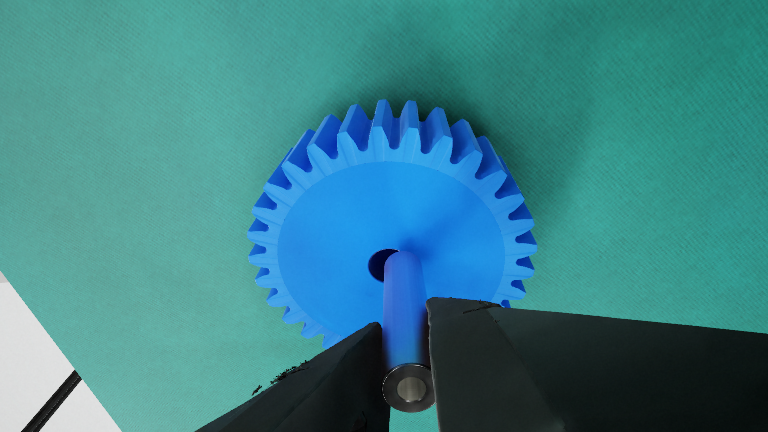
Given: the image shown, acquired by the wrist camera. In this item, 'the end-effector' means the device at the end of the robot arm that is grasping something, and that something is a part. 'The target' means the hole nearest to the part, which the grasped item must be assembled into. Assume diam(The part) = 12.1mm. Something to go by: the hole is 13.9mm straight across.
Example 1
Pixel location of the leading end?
(403, 267)

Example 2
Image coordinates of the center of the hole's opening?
(389, 266)

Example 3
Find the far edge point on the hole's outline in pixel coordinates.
(389, 282)

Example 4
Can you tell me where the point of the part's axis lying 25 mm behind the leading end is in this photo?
(406, 310)

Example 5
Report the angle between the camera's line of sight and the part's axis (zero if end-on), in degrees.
26

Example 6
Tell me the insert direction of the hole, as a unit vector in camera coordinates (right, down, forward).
[0.05, -0.50, 0.87]

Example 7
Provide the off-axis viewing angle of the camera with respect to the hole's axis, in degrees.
37

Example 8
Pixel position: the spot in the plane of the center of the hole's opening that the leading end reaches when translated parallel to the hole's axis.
(403, 256)

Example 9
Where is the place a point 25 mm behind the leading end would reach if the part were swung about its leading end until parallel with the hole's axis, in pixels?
(402, 324)

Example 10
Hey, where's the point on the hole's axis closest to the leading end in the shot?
(389, 277)

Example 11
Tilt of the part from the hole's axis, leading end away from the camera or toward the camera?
Away

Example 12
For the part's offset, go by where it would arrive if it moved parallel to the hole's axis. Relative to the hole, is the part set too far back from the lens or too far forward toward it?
Too far forward toward the lens, 4.3 mm.

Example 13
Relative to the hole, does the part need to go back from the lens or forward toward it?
Back from the lens, 4.3 mm.

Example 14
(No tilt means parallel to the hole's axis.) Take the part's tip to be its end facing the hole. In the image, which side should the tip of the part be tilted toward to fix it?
Right
